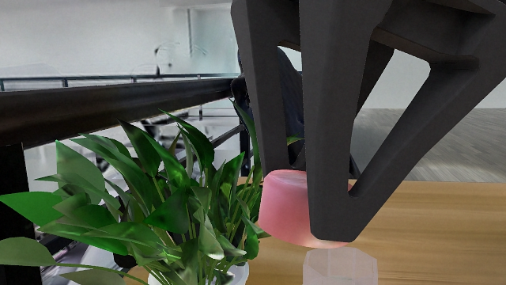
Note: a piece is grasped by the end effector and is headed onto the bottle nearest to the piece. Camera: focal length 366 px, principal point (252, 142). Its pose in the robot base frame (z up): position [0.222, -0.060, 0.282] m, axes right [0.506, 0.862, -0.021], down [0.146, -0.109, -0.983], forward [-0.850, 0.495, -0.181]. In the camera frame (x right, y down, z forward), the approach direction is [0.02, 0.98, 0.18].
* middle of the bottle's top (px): (340, 261)
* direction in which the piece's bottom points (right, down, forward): [-0.15, 0.98, 0.13]
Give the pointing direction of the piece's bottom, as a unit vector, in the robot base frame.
[-0.04, -0.17, -0.98]
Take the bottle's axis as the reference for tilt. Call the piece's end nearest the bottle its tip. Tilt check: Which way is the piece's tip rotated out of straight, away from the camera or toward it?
The tip is rotated 5° toward the camera.
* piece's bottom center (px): (303, 228)
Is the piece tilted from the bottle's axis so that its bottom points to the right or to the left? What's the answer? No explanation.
left
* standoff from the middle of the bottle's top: 1.42 cm
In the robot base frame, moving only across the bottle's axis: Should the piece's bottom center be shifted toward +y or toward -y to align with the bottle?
+y
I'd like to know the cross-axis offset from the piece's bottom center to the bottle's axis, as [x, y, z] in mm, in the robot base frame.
[4.8, 12.8, 0.0]
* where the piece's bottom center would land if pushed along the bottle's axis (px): (303, 265)
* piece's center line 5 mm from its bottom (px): (306, 214)
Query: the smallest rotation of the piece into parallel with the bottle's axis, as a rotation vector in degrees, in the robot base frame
[10, -2, 0]
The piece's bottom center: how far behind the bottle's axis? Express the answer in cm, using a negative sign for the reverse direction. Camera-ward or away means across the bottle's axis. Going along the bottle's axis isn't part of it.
-0.49
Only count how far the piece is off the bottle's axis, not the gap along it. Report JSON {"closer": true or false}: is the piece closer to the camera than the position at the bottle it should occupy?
{"closer": true}
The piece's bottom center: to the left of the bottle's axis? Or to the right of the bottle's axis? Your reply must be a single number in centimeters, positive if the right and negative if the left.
-1.28
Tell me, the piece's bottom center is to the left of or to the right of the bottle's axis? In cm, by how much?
left, 1.28 cm
